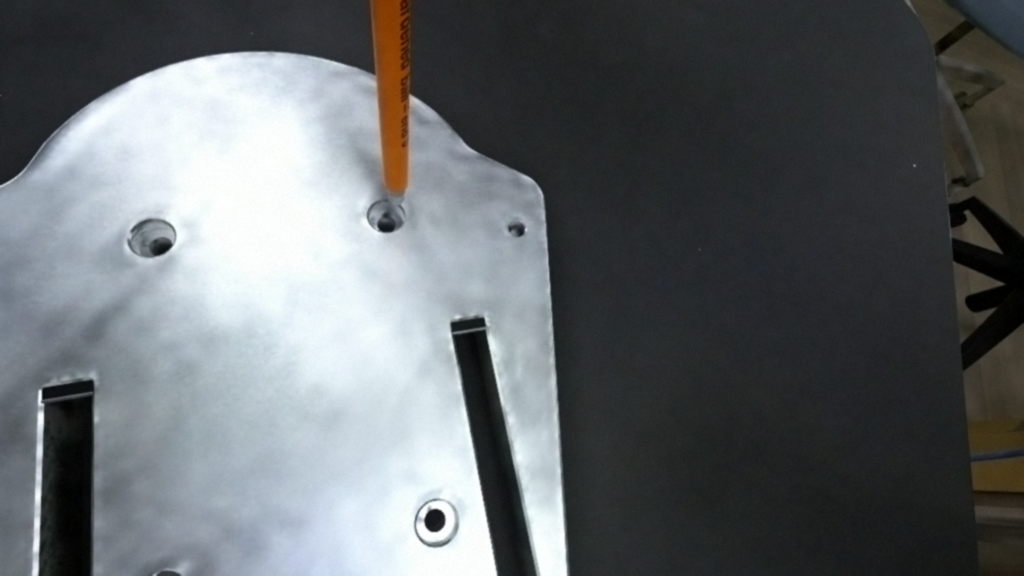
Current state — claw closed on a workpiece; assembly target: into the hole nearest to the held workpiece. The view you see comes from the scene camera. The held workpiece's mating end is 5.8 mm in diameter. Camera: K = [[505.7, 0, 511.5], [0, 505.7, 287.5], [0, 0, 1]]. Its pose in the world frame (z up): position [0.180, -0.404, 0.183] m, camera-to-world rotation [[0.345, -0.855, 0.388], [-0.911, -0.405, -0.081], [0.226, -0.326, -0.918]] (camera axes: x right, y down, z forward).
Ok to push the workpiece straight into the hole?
Not yet. Move the workpiece 3.3 mm left and 3.3 mm closer to the camera. Then slide it straight in.
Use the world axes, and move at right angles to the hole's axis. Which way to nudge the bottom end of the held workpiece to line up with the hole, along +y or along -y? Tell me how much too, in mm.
+y, 1.7 mm
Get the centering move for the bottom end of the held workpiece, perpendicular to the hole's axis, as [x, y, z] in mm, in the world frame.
[-4.4, 1.7, 0.0]
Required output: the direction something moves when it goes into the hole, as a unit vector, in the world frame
[0.00, 0.00, -1.00]
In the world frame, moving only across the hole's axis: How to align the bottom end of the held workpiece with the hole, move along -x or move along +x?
-x
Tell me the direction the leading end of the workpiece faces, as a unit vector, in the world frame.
[-0.01, -0.04, -1.00]
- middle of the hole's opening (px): [386, 216]
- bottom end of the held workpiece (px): [396, 200]
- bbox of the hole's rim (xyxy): [368, 200, 404, 231]
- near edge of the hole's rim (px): [386, 231]
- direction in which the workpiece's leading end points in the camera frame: [-0.19, 0.35, 0.92]
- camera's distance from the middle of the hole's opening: 18.2 cm
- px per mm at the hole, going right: 3.0
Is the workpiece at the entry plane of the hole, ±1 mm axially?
no
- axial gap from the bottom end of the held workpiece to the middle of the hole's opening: 5.4 mm
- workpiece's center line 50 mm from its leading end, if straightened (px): [400, 103]
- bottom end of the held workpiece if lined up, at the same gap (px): [386, 208]
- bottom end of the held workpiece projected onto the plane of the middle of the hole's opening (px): [396, 208]
